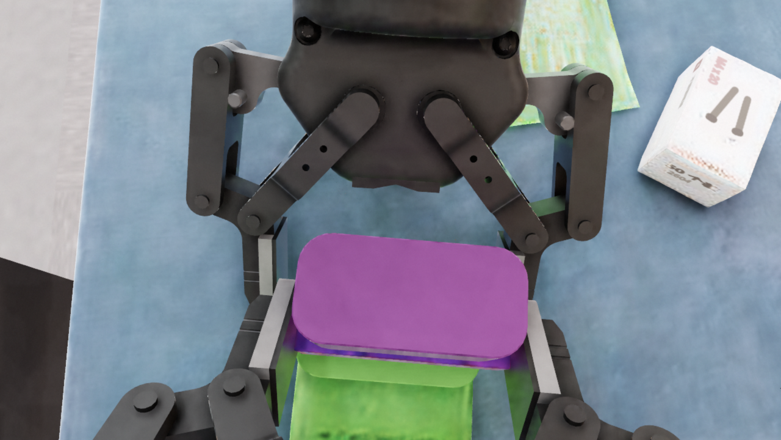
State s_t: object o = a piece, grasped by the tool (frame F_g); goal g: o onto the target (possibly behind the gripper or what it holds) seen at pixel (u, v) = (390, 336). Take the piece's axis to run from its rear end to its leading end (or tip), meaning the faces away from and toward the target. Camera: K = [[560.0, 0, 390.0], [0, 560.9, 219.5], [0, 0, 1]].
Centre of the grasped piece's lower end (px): (403, 312)
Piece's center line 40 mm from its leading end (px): (409, 295)
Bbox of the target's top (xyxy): [297, 289, 482, 388]
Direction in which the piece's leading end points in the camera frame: [-0.02, 0.27, 0.96]
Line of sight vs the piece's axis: 7 degrees

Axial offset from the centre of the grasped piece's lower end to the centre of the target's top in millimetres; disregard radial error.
Can't tell exactly from nearly end-on: about 0 to 6 mm. A side view would help.
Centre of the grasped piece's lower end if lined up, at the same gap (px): (390, 336)
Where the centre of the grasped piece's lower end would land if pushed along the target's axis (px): (403, 313)

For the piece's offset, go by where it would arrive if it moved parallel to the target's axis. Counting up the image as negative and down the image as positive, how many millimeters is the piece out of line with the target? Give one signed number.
-7.8 mm

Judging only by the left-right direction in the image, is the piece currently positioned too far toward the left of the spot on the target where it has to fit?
No

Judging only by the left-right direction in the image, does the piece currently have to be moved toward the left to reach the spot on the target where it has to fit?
Yes

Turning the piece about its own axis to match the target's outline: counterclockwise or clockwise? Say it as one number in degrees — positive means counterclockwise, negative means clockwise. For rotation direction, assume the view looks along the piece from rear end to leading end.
0
